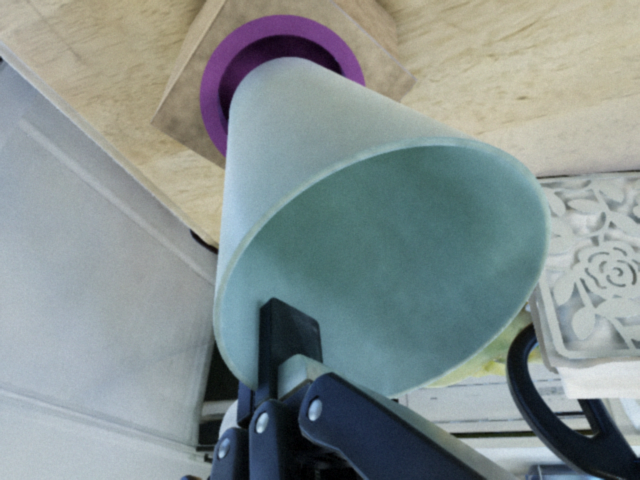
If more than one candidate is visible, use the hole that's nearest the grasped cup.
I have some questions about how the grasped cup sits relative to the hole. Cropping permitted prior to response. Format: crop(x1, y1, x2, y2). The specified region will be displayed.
crop(100, 20, 480, 400)
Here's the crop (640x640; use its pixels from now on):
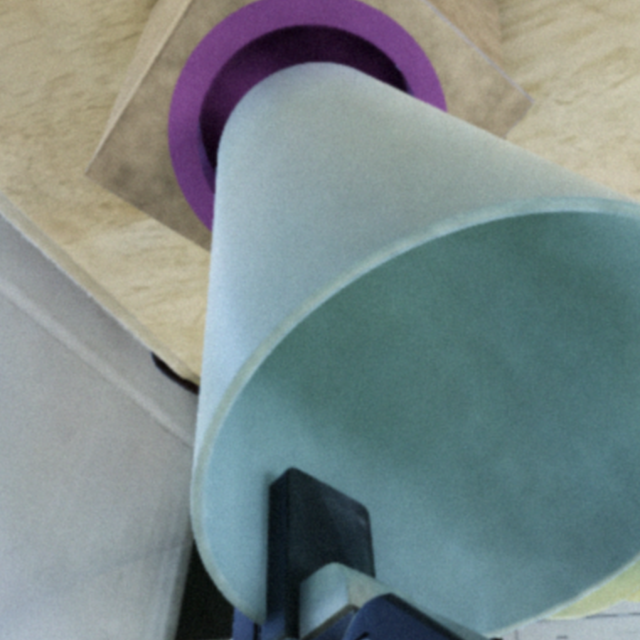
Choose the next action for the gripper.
Swing the grasped cup's back end 7° left and 3° to the near side, pivoting on its leading end. Move the grasped cup 3 mm to the near side. Then guide it straight in.
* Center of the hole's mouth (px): (312, 146)
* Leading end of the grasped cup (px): (316, 163)
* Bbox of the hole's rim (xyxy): [197, 25, 421, 248]
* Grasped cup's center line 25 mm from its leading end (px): (336, 198)
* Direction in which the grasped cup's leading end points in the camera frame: [-0.27, -0.58, 0.77]
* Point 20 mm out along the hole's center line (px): (317, 170)
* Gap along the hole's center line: 5 mm
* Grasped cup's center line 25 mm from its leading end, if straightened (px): (323, 196)
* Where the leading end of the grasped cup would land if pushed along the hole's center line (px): (314, 157)
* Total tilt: 8°
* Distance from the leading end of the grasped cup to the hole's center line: 3 mm
